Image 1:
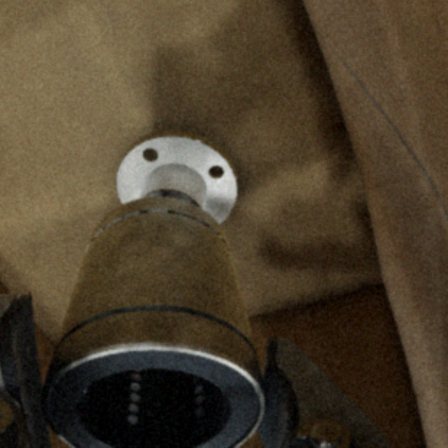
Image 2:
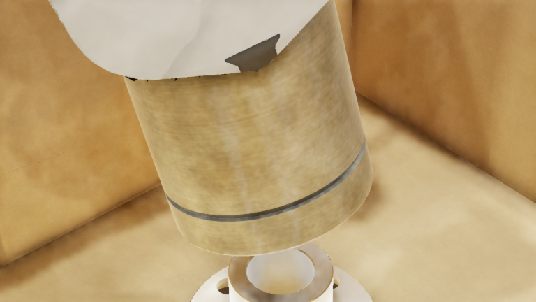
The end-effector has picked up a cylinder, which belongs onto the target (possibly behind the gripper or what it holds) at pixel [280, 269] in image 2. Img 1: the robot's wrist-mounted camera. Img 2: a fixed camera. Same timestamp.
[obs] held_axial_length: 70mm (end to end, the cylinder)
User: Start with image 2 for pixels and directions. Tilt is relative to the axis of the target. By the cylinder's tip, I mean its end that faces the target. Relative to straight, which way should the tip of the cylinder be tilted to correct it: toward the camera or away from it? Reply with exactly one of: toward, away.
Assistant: away
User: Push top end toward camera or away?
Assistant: toward
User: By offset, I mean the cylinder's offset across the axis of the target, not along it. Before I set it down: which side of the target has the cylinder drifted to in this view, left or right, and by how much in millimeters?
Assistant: Left, 1.6 millimeters
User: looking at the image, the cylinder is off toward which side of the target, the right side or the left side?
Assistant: the left side
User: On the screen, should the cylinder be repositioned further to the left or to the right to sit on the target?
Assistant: It should be repositioned further to the right.
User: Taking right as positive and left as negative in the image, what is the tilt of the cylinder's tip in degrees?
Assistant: 12.7°
